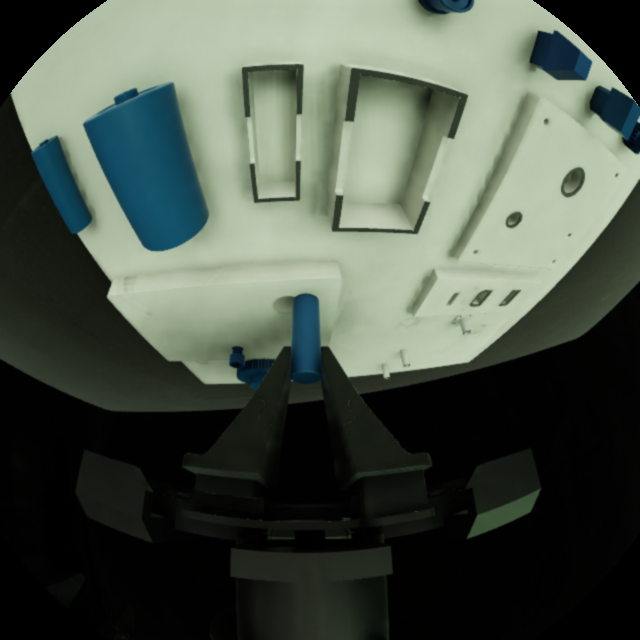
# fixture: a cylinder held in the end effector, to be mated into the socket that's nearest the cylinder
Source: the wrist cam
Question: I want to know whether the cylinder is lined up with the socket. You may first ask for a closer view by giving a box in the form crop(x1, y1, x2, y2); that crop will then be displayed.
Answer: crop(220, 260, 380, 420)
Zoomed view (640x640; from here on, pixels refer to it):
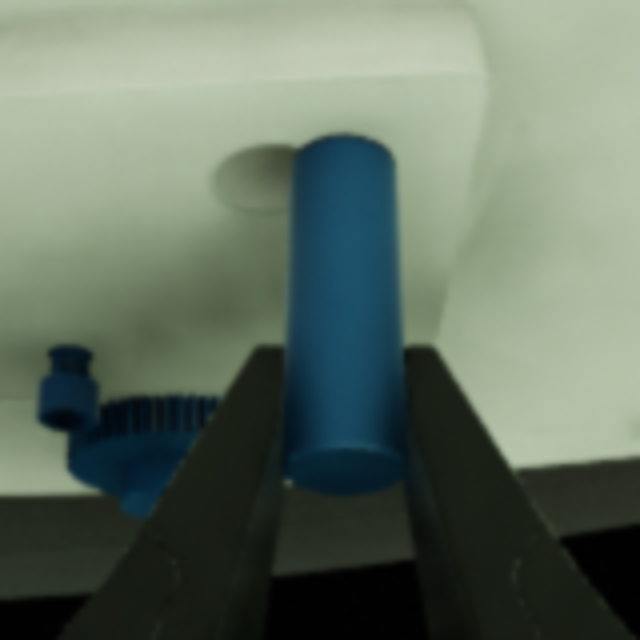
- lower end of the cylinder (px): (343,166)
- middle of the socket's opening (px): (271,178)
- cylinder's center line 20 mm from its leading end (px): (343,277)
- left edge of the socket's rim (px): (215,182)
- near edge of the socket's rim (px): (268,145)
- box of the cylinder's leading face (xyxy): [290, 131, 396, 199]
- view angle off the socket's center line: 56°
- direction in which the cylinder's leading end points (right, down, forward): [-0.03, -0.81, 0.59]
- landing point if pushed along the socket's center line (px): (343,159)

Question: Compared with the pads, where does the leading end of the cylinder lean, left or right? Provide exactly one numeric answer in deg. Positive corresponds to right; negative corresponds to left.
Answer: -1

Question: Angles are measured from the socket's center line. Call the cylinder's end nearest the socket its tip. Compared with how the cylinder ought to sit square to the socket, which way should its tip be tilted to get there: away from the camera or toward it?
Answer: Toward it

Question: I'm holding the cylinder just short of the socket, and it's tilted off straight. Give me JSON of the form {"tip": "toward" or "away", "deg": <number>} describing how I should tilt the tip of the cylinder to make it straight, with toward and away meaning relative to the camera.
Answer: {"tip": "toward", "deg": 5}

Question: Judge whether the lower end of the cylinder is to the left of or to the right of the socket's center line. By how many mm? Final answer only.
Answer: 11 mm right

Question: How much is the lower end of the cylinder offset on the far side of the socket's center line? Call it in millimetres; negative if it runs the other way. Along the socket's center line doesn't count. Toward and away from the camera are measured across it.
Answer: -4

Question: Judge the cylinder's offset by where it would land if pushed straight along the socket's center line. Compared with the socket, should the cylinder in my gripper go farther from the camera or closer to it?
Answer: It should go farther from the camera.

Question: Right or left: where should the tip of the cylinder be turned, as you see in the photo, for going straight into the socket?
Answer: left

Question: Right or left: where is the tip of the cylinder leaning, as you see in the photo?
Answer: right
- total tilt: 6°
